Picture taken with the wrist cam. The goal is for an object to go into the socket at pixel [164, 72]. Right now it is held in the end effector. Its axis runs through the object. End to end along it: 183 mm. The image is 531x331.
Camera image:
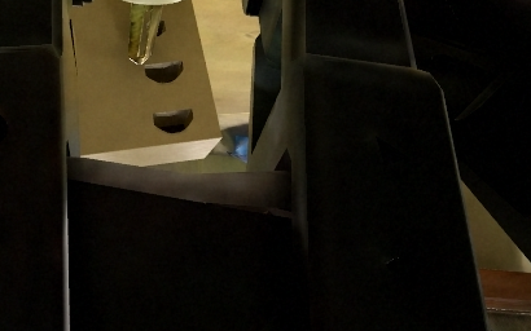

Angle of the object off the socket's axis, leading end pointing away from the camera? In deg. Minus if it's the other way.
0
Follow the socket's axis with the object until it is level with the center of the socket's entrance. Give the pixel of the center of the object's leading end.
(139, 64)
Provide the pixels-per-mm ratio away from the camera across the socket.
2.4
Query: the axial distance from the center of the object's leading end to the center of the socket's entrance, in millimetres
1.4 mm
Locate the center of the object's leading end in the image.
(140, 63)
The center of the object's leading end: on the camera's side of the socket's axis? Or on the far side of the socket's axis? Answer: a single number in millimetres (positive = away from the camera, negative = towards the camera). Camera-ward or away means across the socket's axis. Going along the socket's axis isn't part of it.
1.1
